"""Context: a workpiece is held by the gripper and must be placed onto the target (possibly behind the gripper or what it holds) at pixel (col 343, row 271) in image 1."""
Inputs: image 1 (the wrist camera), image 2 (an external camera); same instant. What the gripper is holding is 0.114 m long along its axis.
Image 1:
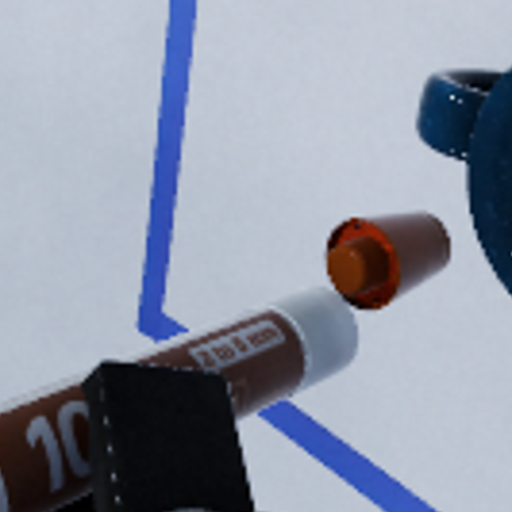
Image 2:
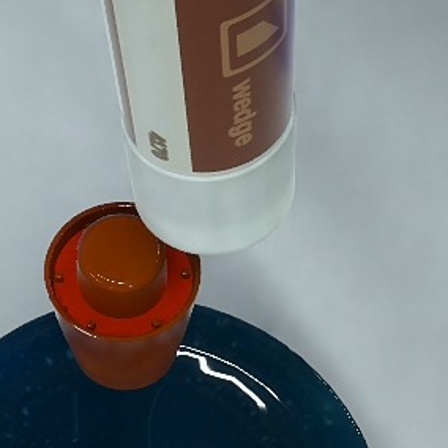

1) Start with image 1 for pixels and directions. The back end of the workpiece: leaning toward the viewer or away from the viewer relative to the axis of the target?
toward

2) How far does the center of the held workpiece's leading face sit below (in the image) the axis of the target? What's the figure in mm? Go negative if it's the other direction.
9

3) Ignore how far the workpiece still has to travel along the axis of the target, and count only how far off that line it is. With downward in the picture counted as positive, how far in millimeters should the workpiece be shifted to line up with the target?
-9 mm

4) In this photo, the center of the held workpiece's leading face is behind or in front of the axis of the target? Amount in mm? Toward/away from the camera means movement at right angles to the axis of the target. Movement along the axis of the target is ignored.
8 mm behind
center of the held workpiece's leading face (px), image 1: (321, 330)
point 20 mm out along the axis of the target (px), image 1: (272, 295)
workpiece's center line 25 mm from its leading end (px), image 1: (239, 365)
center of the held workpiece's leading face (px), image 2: (213, 188)
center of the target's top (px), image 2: (120, 248)
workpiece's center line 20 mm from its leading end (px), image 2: (204, 87)
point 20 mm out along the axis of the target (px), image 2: (116, 163)
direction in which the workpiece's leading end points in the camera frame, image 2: [0.25, 0.49, 0.84]
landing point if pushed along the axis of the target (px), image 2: (211, 202)
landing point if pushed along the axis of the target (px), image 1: (332, 325)

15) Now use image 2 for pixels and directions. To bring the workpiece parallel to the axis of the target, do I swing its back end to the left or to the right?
right

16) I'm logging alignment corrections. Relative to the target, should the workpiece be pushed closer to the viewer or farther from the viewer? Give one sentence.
It should be pushed closer to the viewer.
